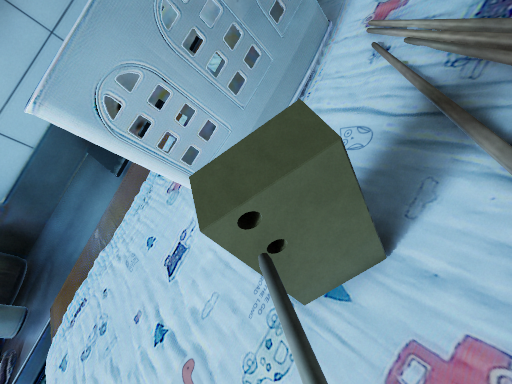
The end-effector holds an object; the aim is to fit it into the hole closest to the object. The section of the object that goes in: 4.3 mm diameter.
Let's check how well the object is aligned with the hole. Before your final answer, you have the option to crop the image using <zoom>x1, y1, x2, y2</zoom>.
<zoom>130, 160, 330, 360</zoom>
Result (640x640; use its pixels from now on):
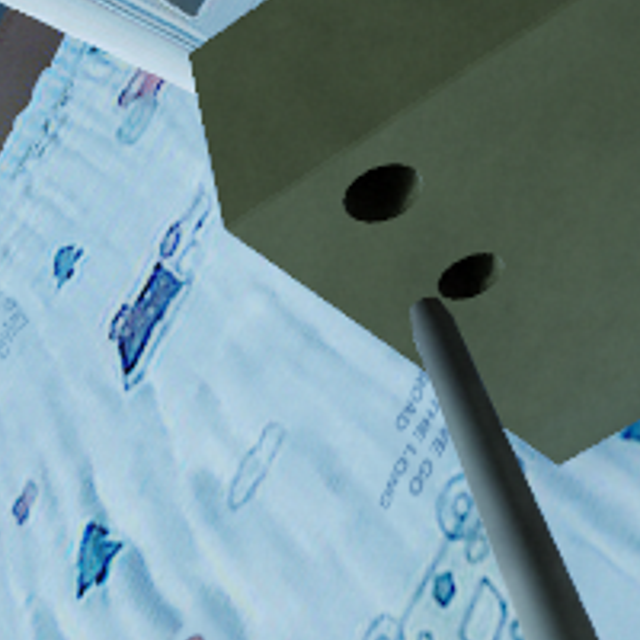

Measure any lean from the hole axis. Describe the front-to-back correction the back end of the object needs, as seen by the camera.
Leaning toward the camera

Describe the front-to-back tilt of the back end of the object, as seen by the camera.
Leaning away from the camera

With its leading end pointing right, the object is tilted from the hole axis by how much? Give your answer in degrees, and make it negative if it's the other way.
-0.6

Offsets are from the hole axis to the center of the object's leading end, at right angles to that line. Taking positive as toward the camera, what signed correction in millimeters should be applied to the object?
+0.8 mm

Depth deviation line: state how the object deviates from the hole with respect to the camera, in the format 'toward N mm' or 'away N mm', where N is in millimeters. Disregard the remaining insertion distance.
away 0.8 mm

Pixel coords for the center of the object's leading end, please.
(425, 305)

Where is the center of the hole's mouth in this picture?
(383, 194)

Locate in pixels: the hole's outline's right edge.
(422, 178)

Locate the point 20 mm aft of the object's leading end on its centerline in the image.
(525, 553)

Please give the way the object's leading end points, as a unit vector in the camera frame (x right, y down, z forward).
[-0.32, -0.68, 0.66]

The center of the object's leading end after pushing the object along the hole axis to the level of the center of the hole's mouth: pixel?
(383, 200)
